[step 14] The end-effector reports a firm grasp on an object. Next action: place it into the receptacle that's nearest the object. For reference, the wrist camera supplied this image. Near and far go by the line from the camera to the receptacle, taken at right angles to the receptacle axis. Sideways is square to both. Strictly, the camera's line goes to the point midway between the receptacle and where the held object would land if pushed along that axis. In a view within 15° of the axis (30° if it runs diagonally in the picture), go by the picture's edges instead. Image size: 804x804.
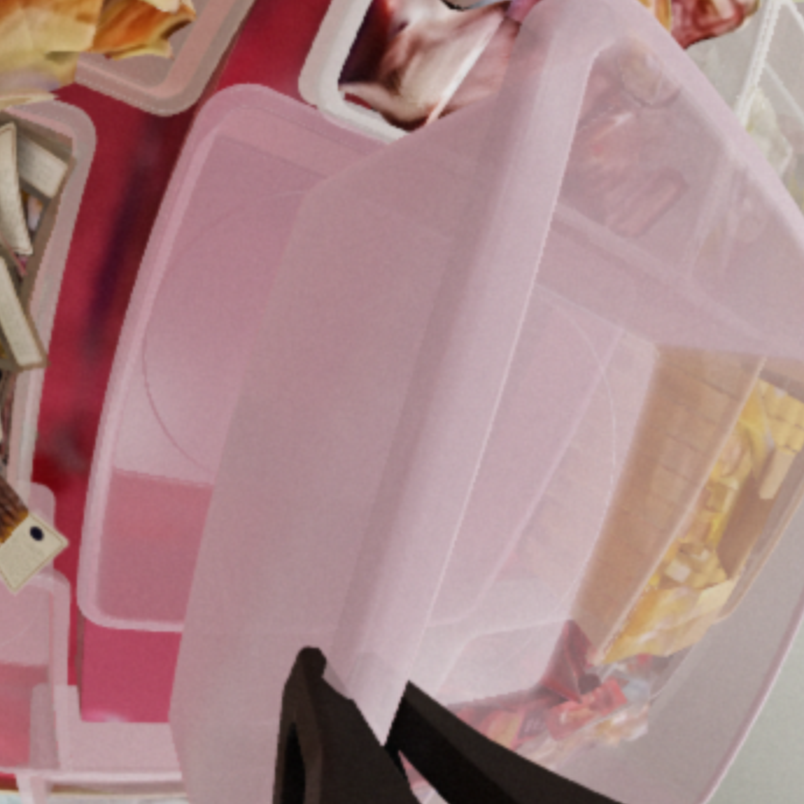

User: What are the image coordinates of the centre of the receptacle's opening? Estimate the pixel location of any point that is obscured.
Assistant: (381, 446)

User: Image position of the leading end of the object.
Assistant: (460, 520)

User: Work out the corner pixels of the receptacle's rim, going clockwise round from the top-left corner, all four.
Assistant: (229, 96), (630, 292), (467, 616), (89, 614)

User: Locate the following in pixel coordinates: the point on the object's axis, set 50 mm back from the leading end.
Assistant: (528, 562)

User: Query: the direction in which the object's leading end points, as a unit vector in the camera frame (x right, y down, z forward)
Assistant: [-0.58, -0.16, 0.80]

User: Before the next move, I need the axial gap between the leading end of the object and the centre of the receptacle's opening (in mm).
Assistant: 61.7 mm

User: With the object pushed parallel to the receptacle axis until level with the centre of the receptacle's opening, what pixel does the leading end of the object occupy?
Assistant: (405, 460)

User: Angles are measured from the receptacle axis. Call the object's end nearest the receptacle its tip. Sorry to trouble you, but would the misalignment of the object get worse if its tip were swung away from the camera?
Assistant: Yes

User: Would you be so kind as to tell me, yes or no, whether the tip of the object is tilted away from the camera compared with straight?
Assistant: Yes

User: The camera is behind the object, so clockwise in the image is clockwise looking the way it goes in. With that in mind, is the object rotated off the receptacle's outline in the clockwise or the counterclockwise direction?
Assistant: It's rotated off in the clockwise direction.

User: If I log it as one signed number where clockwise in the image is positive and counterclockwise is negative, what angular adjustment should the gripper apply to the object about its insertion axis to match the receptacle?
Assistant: -2°

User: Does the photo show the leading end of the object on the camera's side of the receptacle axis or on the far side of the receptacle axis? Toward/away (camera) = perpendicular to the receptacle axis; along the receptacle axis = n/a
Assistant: far side

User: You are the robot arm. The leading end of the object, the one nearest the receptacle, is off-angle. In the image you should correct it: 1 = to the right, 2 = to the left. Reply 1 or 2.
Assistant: 1

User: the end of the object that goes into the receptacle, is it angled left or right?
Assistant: left
